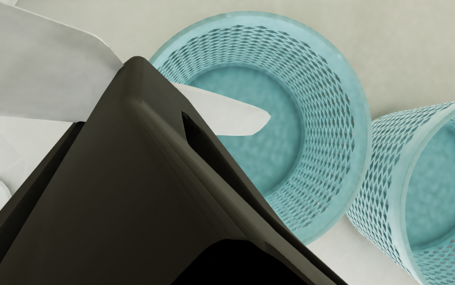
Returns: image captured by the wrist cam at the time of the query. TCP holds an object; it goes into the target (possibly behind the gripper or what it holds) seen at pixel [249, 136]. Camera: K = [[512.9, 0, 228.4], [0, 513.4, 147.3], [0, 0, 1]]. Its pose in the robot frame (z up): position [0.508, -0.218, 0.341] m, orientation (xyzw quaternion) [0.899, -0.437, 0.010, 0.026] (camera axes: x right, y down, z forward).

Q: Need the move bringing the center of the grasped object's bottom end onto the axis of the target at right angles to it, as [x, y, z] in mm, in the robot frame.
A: [-5.5, -0.3, 0.0]

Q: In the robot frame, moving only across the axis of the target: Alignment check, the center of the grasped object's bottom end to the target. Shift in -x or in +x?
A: -x

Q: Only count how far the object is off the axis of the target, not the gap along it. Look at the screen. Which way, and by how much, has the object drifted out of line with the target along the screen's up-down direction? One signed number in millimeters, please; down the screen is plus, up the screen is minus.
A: -4.5 mm

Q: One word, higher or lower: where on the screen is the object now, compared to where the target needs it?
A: higher

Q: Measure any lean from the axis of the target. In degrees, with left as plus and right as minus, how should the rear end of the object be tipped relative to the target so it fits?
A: -22.7°

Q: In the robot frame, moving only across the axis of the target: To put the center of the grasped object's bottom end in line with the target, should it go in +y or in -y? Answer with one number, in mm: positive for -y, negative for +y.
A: +0.3

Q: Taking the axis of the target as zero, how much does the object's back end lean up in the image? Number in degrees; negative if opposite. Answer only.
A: +2.9

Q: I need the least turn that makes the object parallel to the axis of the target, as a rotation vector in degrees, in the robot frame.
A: [20, 12, 0]

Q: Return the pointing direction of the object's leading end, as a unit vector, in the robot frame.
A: [0.20, -0.33, -0.92]
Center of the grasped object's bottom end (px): (261, 124)
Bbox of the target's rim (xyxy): [129, 16, 367, 255]
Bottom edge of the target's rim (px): (249, 255)
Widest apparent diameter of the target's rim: 240 px
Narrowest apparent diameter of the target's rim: 236 px
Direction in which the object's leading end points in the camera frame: [0.35, 0.01, 0.94]
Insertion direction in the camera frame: [-0.04, -0.04, 1.00]
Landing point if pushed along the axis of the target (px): (258, 124)
